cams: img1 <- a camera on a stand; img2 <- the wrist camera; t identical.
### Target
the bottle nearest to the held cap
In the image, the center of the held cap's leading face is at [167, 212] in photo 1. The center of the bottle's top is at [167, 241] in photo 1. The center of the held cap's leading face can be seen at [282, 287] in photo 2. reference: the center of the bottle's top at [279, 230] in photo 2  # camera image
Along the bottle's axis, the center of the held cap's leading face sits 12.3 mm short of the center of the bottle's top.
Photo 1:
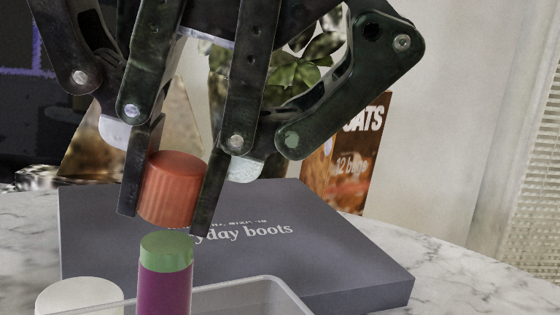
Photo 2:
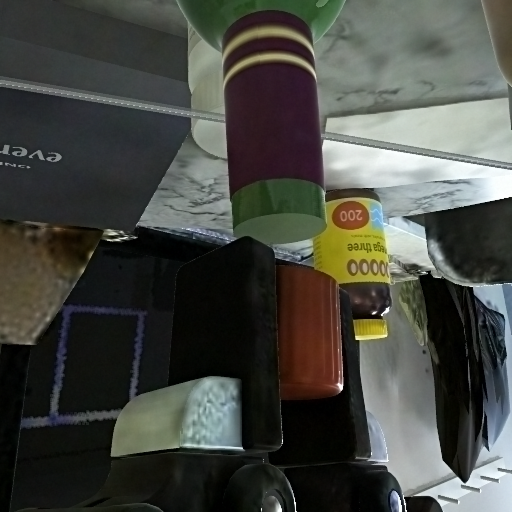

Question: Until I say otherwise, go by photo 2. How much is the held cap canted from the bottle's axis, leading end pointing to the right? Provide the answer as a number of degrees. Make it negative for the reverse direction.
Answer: 4
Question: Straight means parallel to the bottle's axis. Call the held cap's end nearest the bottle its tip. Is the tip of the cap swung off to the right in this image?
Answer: Yes.
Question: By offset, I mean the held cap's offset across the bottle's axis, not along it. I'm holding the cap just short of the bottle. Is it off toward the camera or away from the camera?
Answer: It's off away from the camera.
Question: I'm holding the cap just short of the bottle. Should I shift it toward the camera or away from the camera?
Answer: I should shift it toward the camera.
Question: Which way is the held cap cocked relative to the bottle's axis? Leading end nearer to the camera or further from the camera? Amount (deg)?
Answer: further, 10°
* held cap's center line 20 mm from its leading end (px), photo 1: [179, 166]
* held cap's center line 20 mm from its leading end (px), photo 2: [281, 382]
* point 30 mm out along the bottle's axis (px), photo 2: [289, 372]
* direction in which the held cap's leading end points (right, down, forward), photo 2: [0.04, -0.90, 0.43]
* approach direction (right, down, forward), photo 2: [-0.05, -0.96, 0.27]
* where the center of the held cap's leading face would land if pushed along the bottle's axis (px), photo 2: [278, 232]
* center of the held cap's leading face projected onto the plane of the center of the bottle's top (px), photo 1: [165, 240]
